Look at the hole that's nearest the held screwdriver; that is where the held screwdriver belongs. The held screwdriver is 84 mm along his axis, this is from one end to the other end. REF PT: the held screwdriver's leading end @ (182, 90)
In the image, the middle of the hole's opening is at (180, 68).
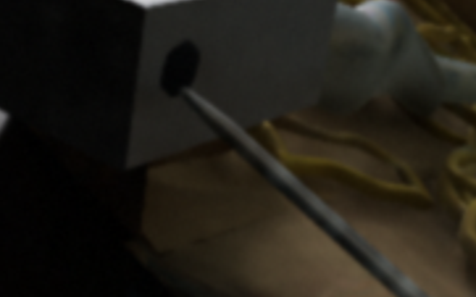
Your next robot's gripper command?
Tilt the held screwdriver's back end 16° toward the top of the picture and 5° to the near side, pivoting on its leading end. Move the held screwdriver 0.0017 m toward the top of the picture. Then guide it straight in.
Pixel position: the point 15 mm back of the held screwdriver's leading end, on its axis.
(297, 192)
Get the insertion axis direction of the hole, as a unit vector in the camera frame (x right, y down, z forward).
[-0.76, -0.35, 0.54]
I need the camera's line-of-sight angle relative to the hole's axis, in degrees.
54
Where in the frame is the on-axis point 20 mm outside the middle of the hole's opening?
(362, 145)
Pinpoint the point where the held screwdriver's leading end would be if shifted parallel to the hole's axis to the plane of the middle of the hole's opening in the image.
(174, 86)
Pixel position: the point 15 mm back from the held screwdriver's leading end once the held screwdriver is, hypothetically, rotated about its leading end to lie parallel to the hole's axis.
(315, 148)
